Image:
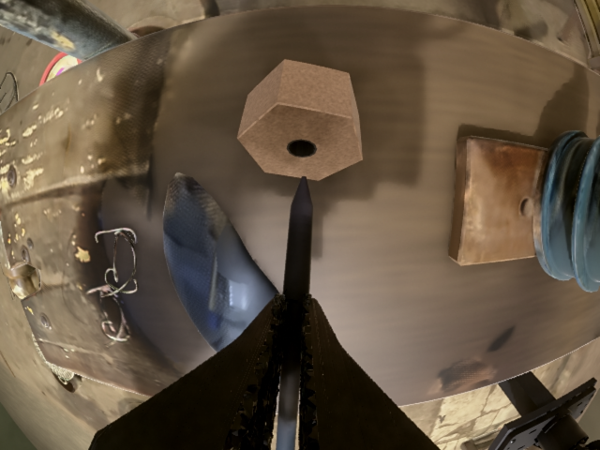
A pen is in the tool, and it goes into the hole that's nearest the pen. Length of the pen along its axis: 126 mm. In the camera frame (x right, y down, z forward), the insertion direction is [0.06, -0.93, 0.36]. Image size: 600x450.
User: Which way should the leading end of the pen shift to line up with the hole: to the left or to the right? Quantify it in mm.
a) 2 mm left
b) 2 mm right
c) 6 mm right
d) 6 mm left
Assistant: a
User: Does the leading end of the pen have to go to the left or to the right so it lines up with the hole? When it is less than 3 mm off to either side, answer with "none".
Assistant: none
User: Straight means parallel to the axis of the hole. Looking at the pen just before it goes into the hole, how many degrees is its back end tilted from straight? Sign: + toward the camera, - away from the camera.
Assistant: -8°
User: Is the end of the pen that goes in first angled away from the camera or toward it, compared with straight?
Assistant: toward
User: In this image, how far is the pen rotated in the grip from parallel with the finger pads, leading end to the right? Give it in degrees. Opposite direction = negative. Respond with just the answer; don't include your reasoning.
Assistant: 1
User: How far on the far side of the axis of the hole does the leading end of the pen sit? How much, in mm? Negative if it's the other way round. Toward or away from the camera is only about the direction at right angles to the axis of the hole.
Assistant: 0
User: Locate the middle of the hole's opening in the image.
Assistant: [301, 148]
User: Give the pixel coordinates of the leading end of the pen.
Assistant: [303, 177]
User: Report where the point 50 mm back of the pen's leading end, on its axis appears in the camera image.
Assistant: [295, 305]
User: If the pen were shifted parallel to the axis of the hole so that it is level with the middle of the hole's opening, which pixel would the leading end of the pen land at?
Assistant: [305, 149]
